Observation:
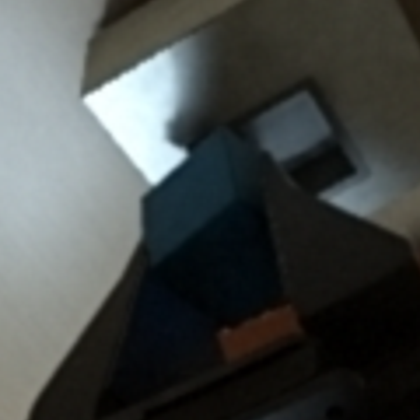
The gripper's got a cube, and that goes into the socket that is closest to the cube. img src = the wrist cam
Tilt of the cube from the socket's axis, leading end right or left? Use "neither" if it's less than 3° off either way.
neither
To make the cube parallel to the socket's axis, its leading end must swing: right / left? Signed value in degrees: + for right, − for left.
0
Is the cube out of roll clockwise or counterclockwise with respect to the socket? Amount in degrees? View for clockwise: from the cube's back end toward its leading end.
counterclockwise, 14°
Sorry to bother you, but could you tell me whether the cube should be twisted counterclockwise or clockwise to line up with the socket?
Clockwise
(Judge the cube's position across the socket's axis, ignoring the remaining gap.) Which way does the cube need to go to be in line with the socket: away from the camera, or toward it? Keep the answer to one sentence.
It needs to go away from the camera.
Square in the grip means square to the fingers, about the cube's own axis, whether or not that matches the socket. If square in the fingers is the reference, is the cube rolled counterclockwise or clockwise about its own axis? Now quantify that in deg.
counterclockwise, 14°
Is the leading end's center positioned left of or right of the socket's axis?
left
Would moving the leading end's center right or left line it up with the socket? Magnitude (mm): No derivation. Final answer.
right, 17.5 mm
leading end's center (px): (220, 192)
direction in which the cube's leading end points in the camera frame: [-0.14, -0.46, 0.87]
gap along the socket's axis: 14.7 mm
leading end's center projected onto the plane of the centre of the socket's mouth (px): (215, 160)
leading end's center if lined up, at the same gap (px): (290, 193)
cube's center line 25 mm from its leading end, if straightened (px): (231, 256)
